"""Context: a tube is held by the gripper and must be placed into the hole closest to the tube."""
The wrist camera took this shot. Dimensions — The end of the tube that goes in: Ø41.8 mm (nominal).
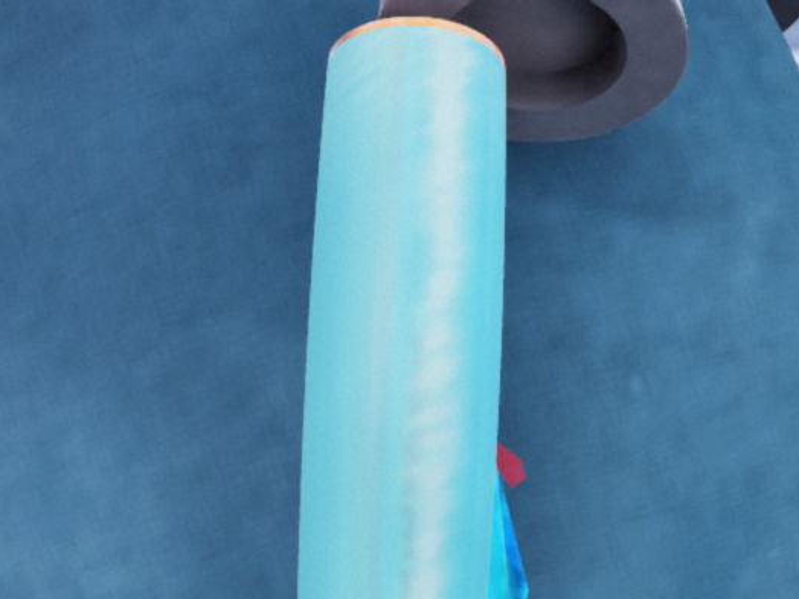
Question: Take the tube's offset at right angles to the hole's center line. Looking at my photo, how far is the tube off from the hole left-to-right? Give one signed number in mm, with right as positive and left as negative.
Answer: -28 mm
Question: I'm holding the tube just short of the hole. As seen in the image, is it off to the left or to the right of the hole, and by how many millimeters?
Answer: To the left, 28 mm
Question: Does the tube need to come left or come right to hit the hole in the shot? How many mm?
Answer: Right, 28 mm
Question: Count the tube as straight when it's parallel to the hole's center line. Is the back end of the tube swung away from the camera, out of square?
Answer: Yes
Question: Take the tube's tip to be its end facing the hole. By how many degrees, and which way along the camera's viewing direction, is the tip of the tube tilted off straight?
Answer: 12° toward the camera
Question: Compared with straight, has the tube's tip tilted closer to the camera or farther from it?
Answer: Closer to the camera.
